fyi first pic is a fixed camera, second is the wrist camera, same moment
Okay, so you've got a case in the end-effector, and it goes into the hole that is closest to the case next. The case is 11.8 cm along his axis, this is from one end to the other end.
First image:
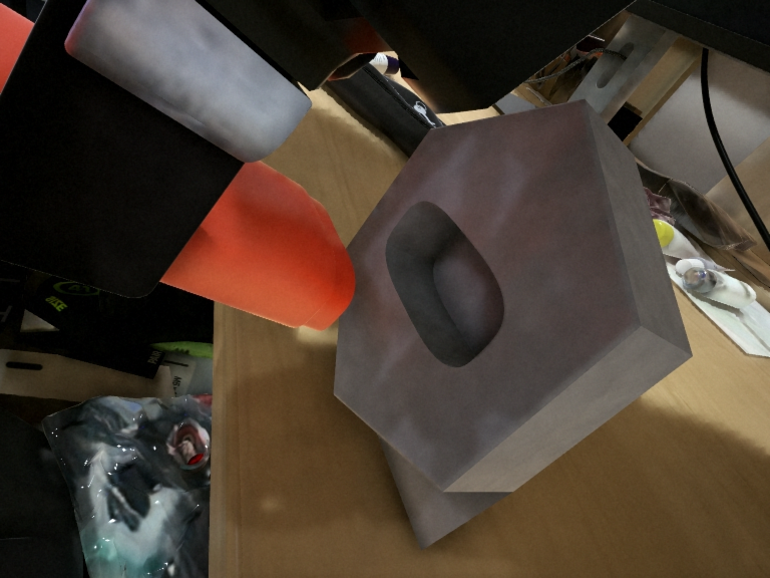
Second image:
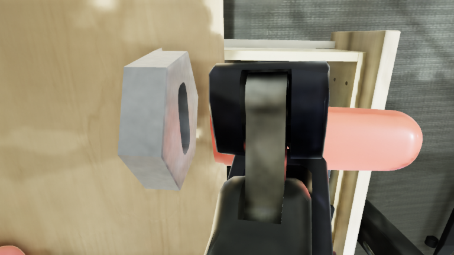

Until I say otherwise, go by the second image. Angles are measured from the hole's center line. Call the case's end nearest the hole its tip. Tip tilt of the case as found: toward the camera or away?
As found, the tip is tilted 9° away from the camera.
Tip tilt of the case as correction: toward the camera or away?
As correction, the tip should be tilted 9° toward the camera.
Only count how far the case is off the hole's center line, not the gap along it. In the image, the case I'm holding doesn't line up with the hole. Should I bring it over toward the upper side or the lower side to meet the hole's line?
upper
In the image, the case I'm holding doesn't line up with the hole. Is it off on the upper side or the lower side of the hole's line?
lower
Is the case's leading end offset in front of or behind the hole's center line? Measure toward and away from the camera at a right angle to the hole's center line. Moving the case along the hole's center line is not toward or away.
Behind
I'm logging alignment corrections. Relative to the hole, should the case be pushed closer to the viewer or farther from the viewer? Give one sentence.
It should be pushed closer to the viewer.
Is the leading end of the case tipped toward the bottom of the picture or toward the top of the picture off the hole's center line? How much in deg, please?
0°
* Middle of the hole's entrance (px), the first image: (433, 273)
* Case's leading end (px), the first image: (314, 258)
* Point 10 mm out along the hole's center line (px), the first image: (398, 258)
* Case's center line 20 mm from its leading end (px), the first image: (238, 221)
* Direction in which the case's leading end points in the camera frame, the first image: [0.66, 0.33, 0.68]
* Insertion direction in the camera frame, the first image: [0.76, 0.29, 0.58]
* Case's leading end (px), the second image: (215, 134)
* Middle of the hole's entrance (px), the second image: (184, 119)
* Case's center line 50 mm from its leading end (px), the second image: (293, 137)
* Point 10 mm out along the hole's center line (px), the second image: (201, 120)
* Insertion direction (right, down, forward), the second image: [-0.99, -0.04, 0.10]
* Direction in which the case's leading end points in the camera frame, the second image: [-0.97, -0.03, 0.25]
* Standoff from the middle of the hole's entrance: 15.5 mm
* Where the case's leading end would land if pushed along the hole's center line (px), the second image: (192, 134)
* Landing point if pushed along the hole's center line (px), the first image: (366, 278)
